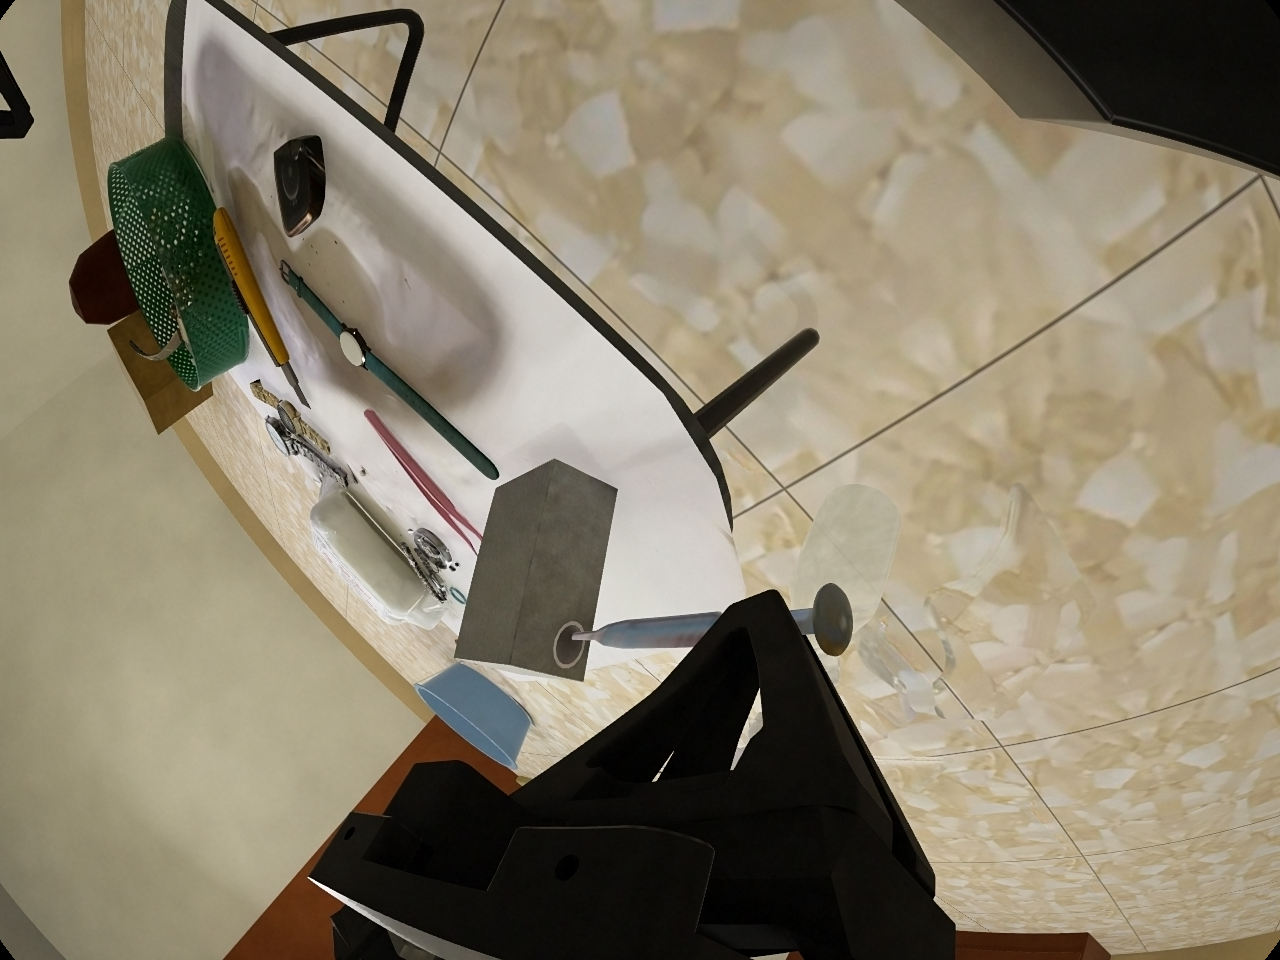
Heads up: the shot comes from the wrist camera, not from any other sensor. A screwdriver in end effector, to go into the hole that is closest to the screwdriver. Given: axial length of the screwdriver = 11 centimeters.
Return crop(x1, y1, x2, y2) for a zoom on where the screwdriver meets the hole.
crop(540, 560, 660, 680)
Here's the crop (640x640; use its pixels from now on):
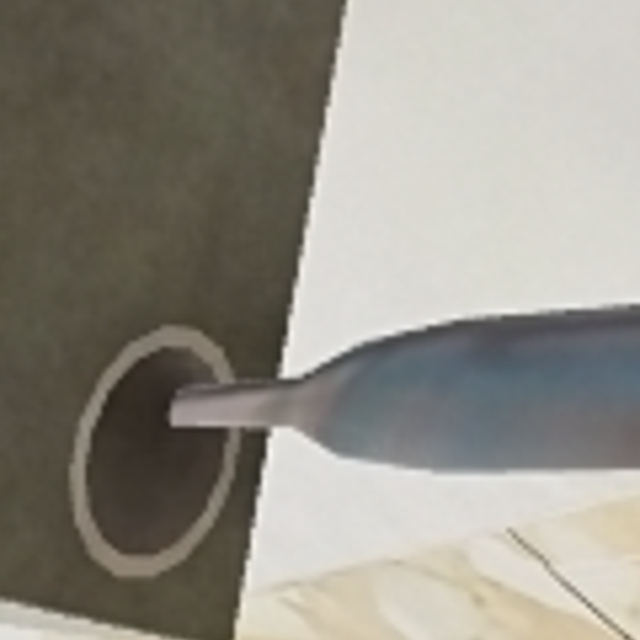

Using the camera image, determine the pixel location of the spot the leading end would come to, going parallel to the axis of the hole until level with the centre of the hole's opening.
[175, 406]

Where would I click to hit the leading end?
[176, 406]

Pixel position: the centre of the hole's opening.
[157, 451]

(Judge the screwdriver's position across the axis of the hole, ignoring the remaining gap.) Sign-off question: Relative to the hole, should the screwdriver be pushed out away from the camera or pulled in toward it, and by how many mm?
In toward the camera, 1.5 mm

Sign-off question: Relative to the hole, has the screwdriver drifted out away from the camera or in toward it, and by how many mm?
Out away from the camera, 1.5 mm

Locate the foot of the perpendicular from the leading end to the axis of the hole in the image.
[158, 451]

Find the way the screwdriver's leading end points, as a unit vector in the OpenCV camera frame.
[-0.63, 0.24, 0.74]

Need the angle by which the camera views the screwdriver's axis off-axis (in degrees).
32

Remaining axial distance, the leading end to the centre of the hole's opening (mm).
0.2 mm
